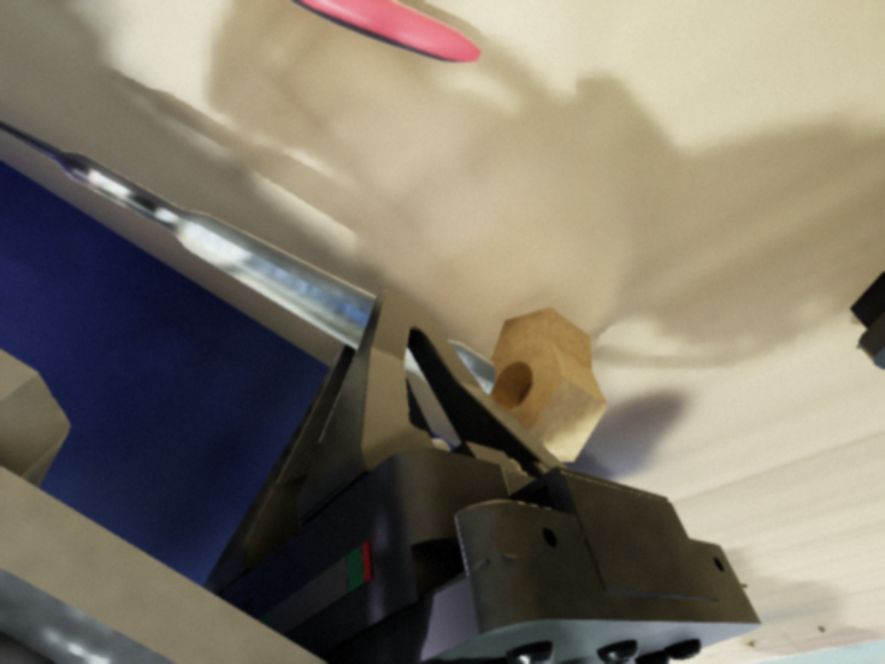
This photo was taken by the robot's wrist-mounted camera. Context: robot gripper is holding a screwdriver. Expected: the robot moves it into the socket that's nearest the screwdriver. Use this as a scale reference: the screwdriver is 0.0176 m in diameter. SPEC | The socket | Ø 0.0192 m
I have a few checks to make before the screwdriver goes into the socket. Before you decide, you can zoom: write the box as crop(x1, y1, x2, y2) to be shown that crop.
crop(270, 240, 590, 560)
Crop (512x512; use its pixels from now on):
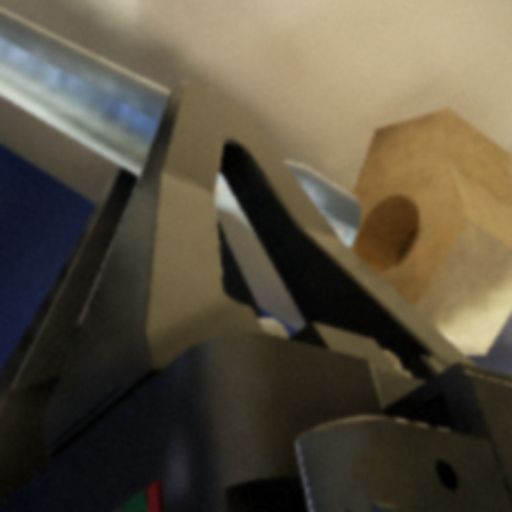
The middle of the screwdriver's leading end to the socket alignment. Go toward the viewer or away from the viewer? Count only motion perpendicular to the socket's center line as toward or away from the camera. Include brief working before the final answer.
Leading end at (334, 232), socket at (386, 233)
Gap along the axis ≈ 19.6 mm
Pushed straight in, it lands at (397, 267)
Its miss has a component of 26.0 px toward the viewer
Scale that way ≈ 2.95 px/mm
Offset = 26.0 / 2.95 = 8.8 mm
So: Away
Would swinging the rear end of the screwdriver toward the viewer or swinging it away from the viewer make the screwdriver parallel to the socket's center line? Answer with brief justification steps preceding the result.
If it were straight, the screwdriver would be seen about 53° from end-on
It's seen about 60° from end-on
Its rear end leans 60 - 53 = 7° away from the viewer, so its leading end points toward the viewer
So: Toward
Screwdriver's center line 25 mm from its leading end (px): (236, 178)
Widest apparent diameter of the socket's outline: 84 px
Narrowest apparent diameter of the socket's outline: 54 px
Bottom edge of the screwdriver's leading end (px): (314, 268)
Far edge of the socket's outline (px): (363, 220)
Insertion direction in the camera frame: [0.74, 0.45, 0.50]
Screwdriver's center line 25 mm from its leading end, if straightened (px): (242, 180)
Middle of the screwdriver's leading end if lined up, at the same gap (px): (326, 197)
